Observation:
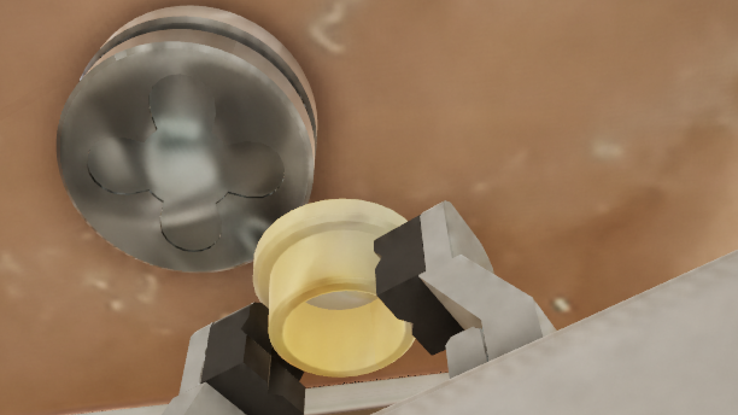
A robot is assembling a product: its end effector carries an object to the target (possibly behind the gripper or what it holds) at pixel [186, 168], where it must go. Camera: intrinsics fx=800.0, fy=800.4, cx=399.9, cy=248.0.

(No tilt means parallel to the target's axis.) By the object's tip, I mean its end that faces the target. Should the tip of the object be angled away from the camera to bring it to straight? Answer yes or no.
yes
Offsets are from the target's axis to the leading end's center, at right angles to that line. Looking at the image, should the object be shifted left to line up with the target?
Yes
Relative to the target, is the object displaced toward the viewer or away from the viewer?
Away from the viewer
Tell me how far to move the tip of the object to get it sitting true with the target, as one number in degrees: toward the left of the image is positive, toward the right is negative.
-5°
